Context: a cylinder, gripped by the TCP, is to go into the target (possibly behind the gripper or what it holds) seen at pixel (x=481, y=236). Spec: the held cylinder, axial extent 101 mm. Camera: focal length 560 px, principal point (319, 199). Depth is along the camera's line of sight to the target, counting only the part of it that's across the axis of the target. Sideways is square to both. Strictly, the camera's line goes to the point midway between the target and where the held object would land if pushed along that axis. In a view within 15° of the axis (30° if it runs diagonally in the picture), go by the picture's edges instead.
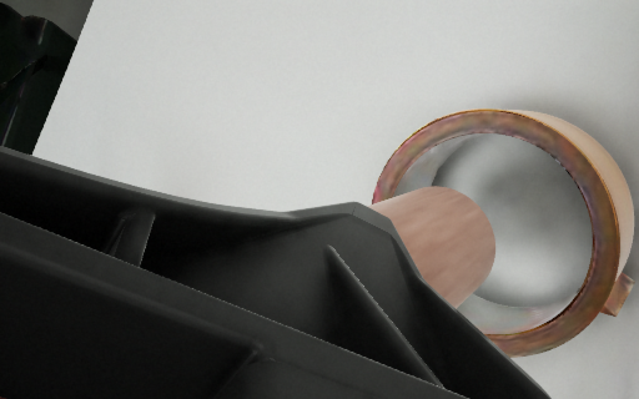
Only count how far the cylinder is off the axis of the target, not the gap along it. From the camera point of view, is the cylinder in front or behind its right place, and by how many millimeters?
Behind, 12 mm

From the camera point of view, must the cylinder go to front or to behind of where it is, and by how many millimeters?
To front, 12 mm

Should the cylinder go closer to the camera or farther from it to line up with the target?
Closer
